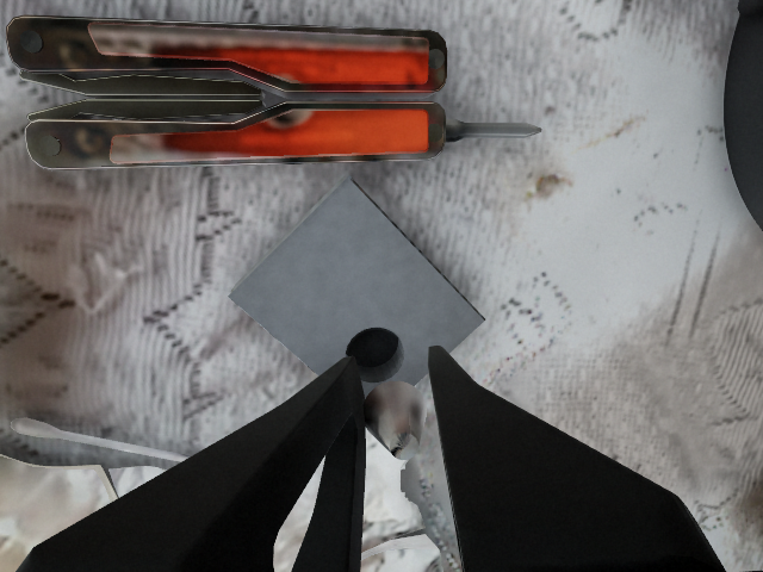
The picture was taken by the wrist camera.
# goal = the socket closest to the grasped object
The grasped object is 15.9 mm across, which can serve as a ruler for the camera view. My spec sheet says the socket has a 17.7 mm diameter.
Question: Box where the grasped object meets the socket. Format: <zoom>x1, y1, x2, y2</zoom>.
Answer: <zoom>280, 290, 530, 540</zoom>
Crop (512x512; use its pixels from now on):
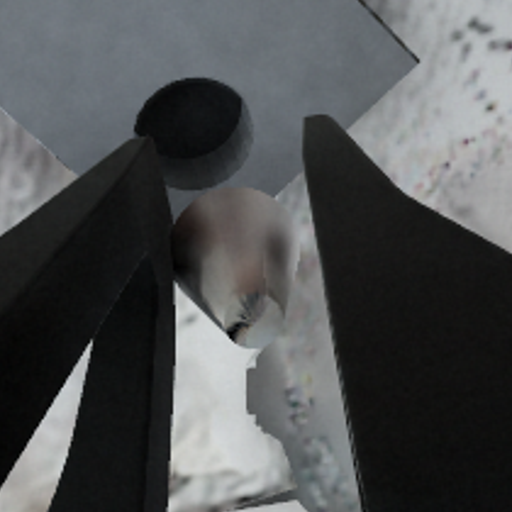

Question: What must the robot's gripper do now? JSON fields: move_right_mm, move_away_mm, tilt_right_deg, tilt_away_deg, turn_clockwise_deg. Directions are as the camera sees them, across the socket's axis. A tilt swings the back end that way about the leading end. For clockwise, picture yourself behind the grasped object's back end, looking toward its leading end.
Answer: {"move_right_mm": -0.6, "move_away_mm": -3.5, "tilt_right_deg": 0, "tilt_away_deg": 6, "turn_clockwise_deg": 0}
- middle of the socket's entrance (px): (194, 134)
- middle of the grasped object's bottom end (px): (233, 249)
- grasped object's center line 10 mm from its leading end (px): (245, 286)
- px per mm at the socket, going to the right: 6.9
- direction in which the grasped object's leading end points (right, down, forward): [-0.10, -0.15, 0.98]
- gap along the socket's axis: 27.9 mm
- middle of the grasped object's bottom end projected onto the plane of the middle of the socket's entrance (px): (204, 154)
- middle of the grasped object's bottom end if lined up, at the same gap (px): (221, 226)
